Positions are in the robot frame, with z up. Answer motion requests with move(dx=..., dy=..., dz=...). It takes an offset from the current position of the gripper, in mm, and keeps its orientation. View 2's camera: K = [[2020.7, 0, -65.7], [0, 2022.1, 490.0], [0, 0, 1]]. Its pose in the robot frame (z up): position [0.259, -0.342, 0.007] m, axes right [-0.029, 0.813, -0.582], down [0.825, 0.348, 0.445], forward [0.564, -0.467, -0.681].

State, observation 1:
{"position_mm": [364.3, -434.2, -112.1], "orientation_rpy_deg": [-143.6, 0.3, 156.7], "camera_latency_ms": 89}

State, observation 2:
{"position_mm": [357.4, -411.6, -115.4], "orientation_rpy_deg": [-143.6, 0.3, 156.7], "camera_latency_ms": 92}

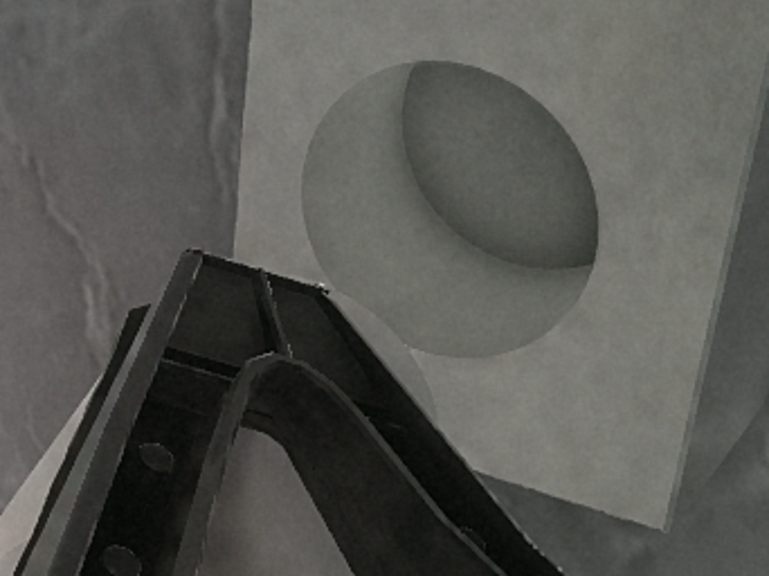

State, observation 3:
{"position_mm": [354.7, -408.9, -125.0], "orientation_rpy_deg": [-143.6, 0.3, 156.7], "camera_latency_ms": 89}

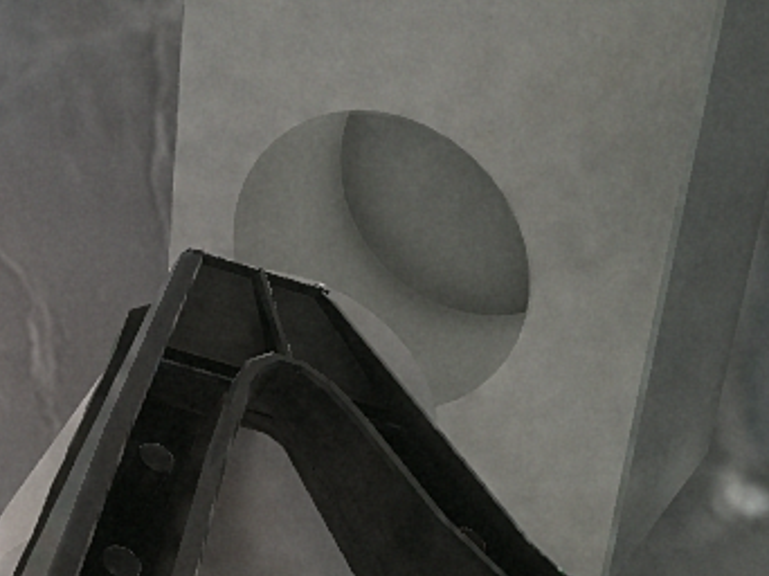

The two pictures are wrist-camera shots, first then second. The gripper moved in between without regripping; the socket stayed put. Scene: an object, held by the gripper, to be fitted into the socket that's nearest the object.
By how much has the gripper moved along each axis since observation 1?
[-9.6, 25.3, -12.9]
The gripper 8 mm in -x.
move(dx=-8.0, dy=0.0, dz=0.0)
